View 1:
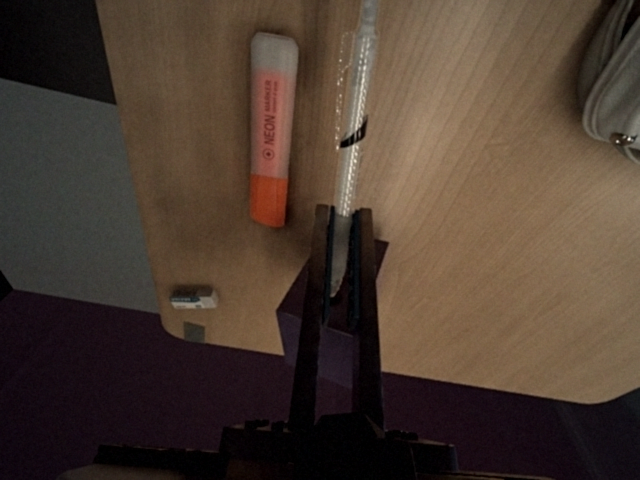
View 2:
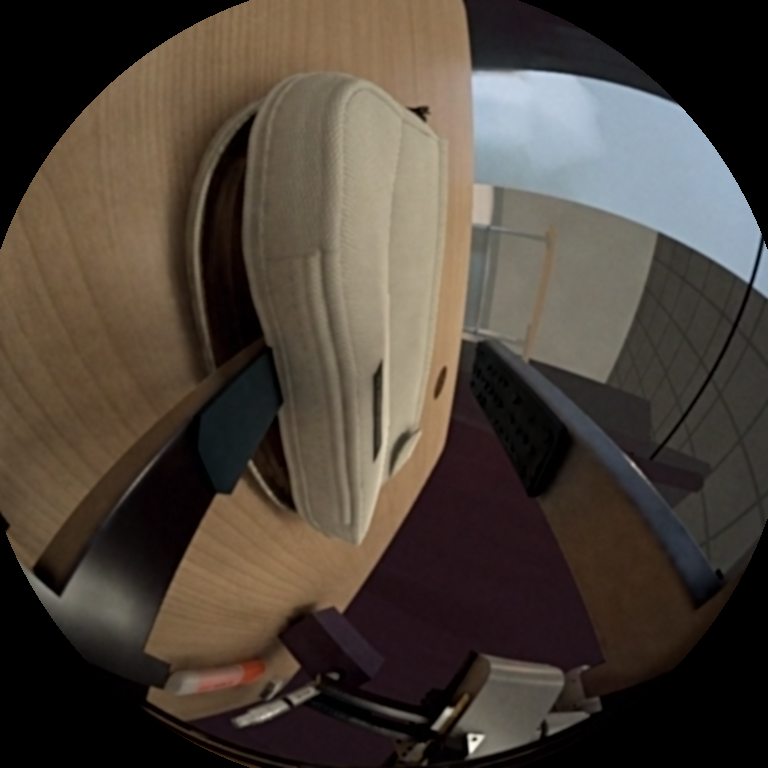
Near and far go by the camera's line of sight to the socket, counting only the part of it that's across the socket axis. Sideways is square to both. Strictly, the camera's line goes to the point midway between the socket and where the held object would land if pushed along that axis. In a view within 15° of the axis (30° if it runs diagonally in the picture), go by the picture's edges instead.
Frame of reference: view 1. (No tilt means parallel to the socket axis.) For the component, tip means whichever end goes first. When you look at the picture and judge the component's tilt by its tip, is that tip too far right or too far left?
The tip is too far left.
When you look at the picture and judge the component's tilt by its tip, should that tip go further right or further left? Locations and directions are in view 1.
The tip should go further right.
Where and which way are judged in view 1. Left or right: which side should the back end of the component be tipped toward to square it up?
Left
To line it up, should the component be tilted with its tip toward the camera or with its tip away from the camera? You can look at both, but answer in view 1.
Tilt it 4° with its tip away from the camera.
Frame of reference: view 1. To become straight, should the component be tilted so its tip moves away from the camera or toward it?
It should be tilted so its tip moves away from the camera.
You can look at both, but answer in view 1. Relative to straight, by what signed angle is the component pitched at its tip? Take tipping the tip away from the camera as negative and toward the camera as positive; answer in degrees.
+4°
